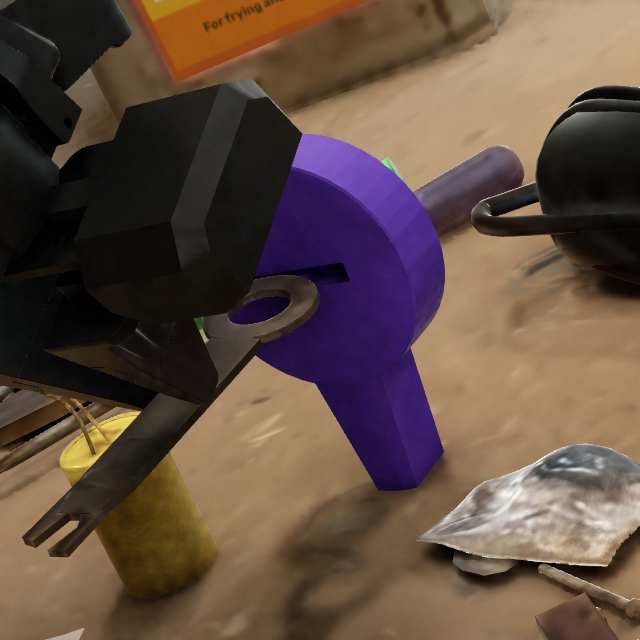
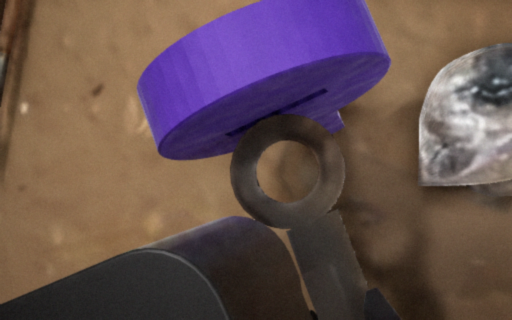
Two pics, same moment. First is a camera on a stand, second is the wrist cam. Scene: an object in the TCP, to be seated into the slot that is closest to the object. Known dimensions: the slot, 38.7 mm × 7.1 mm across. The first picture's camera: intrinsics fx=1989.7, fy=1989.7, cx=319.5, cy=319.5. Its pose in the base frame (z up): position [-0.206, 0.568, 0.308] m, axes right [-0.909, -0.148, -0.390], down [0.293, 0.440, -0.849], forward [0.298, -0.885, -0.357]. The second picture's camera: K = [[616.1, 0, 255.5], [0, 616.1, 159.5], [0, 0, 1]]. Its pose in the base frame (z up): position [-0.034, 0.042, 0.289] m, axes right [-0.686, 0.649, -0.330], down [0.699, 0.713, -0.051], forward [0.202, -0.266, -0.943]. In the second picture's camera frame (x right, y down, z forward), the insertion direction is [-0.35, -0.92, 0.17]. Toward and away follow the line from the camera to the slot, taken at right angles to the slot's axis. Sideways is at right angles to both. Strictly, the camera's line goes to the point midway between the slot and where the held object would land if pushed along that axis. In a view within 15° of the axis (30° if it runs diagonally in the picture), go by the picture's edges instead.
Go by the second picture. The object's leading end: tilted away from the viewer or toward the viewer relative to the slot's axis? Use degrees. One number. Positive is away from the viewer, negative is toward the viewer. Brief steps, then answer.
If it were straight, the object would be seen about 77° from end-on
It's seen about 79° from end-on
Its tail end leans 79 - 77 = 2° away from the viewer, so its leading end points toward the viewer
=> -2

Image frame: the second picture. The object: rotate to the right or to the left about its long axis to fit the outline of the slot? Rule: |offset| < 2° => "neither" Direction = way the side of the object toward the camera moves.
left

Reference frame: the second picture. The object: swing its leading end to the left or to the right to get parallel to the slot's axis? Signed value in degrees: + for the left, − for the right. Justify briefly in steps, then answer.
Leading end at (266, 118)
50 mm back along its center line: (319, 255)
If it were straight, that would be at (319, 255)
The difference has a component of 0.9 px to the left
At about 2.99 px/mm, that's 0.9 / 2.99 = 0.3 mm
Its tail end leans asin(0.3 / 50) = 0° that way
=> 0

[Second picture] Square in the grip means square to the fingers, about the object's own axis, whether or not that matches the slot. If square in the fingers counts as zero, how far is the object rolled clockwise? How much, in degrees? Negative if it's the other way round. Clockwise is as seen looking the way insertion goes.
10

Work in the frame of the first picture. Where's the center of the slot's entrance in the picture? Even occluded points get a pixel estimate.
(299, 279)

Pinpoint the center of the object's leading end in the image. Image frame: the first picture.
(289, 278)

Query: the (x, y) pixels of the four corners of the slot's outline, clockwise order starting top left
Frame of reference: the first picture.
(250, 277), (342, 262), (350, 281), (259, 295)

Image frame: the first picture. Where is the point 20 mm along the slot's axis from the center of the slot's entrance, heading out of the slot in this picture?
(270, 310)

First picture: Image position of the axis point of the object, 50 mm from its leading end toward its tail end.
(213, 362)

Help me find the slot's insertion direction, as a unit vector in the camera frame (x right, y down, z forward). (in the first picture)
[0.47, -0.52, 0.71]

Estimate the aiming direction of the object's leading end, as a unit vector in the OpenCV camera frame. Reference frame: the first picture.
[0.47, -0.54, 0.70]

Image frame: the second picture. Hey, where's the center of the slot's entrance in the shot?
(275, 113)

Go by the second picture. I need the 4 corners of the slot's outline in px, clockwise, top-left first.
(223, 134), (324, 88), (328, 91), (231, 136)

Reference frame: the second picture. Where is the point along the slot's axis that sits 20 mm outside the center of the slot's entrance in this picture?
(296, 166)

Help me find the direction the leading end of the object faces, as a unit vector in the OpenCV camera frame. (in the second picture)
[-0.35, -0.93, 0.14]

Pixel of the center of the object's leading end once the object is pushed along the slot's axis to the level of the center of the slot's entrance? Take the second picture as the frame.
(265, 117)

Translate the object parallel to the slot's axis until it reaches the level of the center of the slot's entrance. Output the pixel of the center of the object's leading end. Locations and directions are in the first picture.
(290, 277)

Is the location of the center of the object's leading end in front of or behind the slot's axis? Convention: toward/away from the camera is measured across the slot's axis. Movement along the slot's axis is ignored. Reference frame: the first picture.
behind

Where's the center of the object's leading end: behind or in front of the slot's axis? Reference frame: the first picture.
behind
